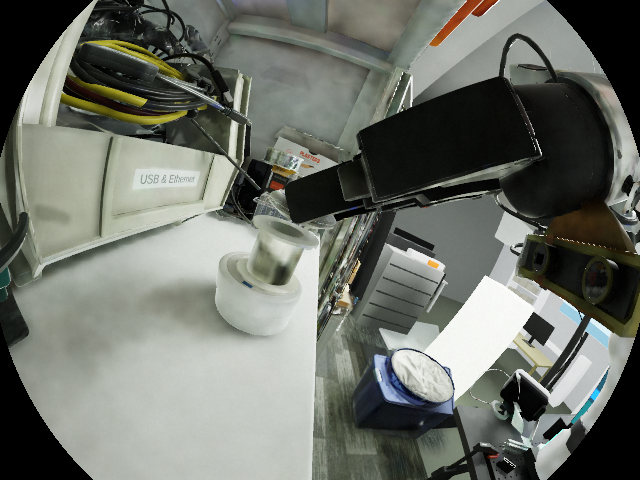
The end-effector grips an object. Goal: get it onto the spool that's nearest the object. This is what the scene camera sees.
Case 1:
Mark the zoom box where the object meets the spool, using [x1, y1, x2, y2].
[210, 160, 350, 300]
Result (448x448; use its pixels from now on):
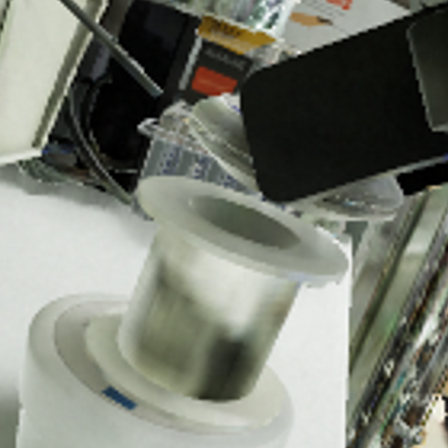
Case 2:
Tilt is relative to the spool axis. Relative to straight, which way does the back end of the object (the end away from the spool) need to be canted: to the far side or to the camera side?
Far side
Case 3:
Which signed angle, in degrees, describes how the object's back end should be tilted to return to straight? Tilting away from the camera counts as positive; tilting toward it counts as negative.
+3°
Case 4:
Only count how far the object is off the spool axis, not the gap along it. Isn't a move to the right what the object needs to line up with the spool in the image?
No
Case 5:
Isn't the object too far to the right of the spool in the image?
Yes
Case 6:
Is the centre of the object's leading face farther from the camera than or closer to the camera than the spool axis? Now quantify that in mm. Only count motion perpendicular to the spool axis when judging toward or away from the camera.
Can't tell exactly from this view: somewhere between 3.0 mm farther and 14.0 mm farther. A closer look or another angle would help.
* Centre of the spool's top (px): (244, 219)
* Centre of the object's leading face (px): (284, 186)
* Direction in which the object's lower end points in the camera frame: [-0.43, 0.86, 0.27]
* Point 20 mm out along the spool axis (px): (282, 120)
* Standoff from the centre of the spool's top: 7.7 mm
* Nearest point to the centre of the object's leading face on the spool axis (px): (258, 181)
